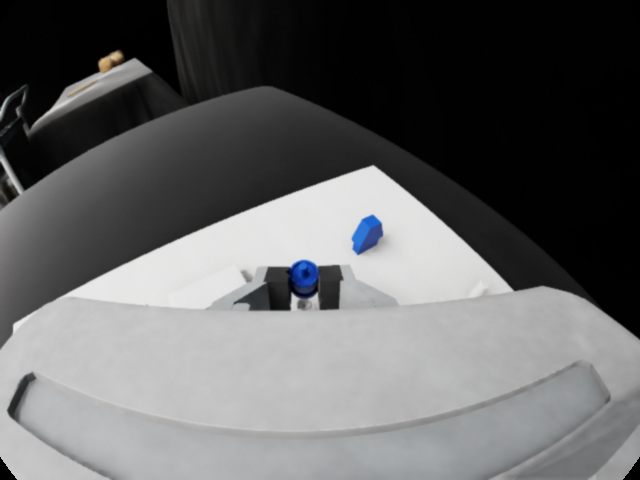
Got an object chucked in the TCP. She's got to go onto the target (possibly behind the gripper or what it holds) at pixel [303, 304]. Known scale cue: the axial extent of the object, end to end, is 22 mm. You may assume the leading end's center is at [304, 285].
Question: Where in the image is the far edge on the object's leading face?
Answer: [304, 272]
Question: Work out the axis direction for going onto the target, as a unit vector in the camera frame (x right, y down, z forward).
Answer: [-0.04, 0.65, 0.76]
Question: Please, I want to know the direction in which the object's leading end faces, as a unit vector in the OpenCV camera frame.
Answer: [-0.03, 0.53, 0.85]
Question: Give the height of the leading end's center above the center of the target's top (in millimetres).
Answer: 15.7
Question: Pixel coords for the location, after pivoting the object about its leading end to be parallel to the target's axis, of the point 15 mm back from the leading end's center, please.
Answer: [304, 267]
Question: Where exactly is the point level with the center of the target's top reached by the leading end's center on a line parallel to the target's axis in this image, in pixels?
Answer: [304, 300]
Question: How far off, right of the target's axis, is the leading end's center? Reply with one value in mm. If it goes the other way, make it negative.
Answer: 0.6
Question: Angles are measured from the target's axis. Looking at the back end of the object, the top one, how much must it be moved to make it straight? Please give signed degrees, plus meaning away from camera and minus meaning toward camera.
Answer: +9°
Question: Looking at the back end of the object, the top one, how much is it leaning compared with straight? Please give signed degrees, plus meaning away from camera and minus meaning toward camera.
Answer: -9°
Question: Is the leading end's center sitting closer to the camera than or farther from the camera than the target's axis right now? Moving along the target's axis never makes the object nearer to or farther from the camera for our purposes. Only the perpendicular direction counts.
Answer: Farther
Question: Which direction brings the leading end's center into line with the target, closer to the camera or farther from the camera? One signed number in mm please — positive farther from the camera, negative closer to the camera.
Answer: -2.3
